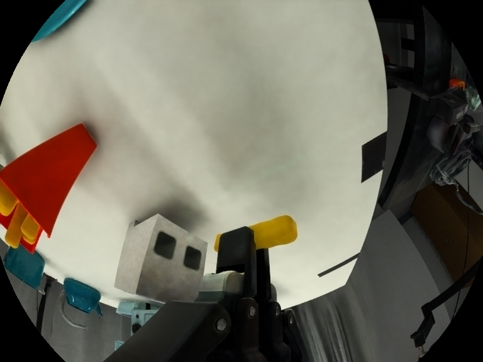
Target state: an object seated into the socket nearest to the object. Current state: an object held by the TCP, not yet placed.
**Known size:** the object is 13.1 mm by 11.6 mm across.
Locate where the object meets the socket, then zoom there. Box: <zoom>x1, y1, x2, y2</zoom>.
<zoom>150, 190, 300, 340</zoom>
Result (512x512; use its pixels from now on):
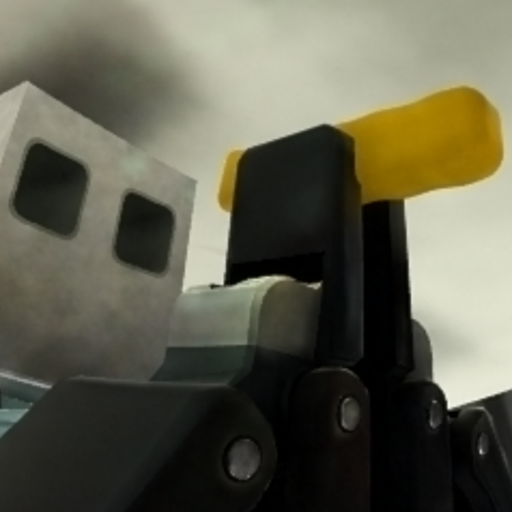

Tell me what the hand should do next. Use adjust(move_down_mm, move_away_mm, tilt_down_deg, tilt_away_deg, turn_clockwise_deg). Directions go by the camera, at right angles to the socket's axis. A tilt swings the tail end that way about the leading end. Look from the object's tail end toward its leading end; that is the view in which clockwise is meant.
adjust(5.4, -3.0, -2, 2, -2)

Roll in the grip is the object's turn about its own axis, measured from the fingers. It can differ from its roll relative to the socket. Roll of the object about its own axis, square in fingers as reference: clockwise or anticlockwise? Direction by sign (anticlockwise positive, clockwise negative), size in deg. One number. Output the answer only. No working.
-2

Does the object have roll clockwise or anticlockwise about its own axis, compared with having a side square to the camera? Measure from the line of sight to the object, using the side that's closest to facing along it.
Clockwise
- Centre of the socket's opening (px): [145, 233]
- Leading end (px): [234, 189]
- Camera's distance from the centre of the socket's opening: 13.2 cm
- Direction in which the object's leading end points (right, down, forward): [-0.80, 0.36, 0.48]

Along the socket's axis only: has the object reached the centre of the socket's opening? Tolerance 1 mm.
No
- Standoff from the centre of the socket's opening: 24.9 mm
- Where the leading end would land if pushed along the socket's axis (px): [150, 207]
